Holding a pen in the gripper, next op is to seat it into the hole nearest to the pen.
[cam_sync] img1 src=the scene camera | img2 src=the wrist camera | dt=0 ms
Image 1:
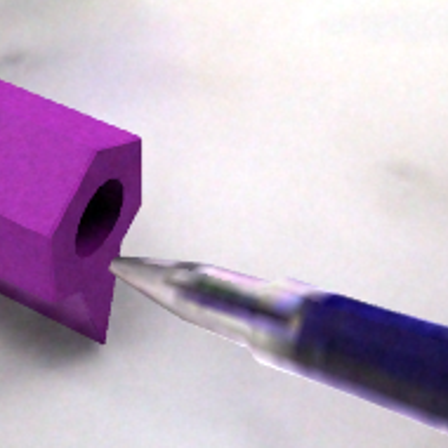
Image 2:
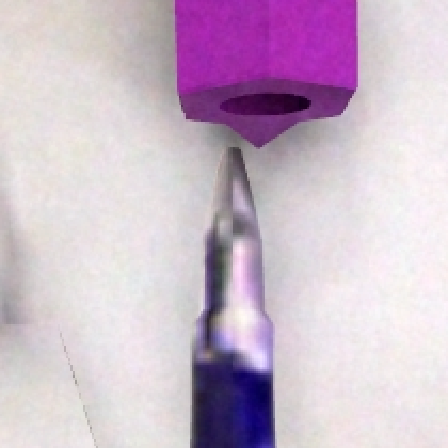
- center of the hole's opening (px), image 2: [265, 105]
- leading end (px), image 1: [114, 264]
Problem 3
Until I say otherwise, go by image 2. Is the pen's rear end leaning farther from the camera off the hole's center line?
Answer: no
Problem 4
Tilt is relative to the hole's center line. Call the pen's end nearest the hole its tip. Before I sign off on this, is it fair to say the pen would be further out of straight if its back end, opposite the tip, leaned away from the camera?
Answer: No
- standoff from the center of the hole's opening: 5.8 mm
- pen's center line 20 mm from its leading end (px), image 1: [235, 305]
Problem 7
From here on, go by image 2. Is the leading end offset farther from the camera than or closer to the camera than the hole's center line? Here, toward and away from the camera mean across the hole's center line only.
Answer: farther
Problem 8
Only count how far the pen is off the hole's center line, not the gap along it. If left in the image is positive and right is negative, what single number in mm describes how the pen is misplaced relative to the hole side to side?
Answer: +5.1 mm
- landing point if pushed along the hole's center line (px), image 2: [230, 110]
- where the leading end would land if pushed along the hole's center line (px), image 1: [81, 249]
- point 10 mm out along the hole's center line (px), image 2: [266, 175]
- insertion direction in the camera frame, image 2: [-0.02, -1.00, -0.09]
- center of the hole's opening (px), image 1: [100, 219]
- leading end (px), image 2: [231, 150]
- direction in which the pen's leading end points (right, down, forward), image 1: [-0.84, -0.21, 0.50]
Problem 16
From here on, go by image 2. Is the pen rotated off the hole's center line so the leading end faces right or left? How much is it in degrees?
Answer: 0.3° right
